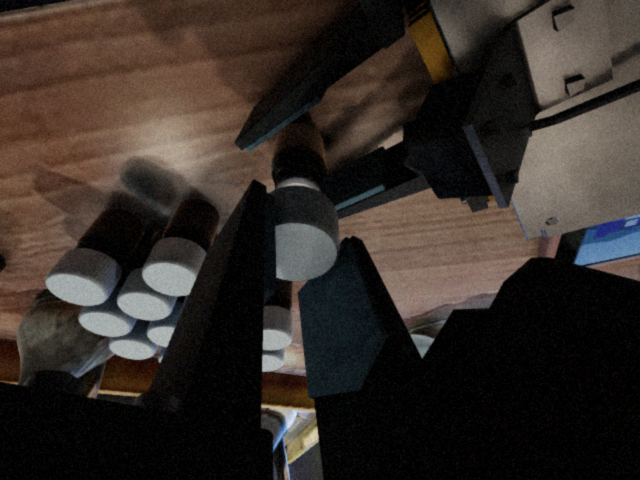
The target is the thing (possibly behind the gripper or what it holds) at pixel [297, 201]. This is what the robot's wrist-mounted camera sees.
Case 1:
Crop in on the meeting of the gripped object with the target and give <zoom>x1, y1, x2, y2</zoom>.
<zoom>230, 100, 380, 250</zoom>
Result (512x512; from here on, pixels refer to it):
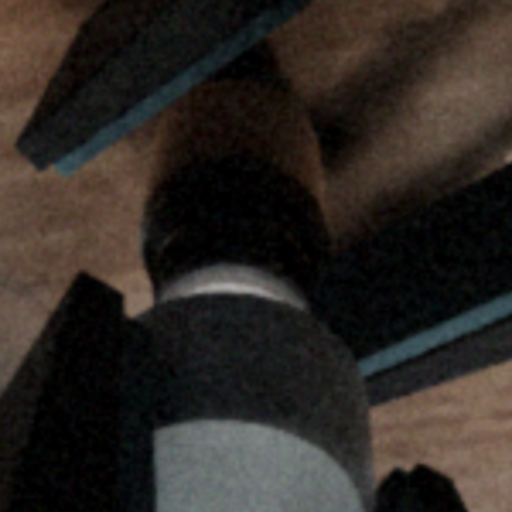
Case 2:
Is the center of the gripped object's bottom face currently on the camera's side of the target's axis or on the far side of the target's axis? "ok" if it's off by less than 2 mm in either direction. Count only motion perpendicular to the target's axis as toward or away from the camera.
camera's side
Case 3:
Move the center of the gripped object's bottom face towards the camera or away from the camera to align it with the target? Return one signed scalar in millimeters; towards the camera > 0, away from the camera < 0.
-6
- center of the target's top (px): (230, 345)
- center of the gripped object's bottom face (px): (228, 409)
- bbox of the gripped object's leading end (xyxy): [85, 290, 367, 507]
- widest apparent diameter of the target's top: 147 px
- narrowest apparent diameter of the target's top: 120 px
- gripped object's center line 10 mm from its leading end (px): (224, 480)
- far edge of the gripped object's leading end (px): (224, 508)
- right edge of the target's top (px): (304, 348)
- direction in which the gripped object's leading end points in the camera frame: [-0.03, -0.69, 0.72]
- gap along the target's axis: 20 mm
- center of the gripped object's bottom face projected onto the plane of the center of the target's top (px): (231, 298)
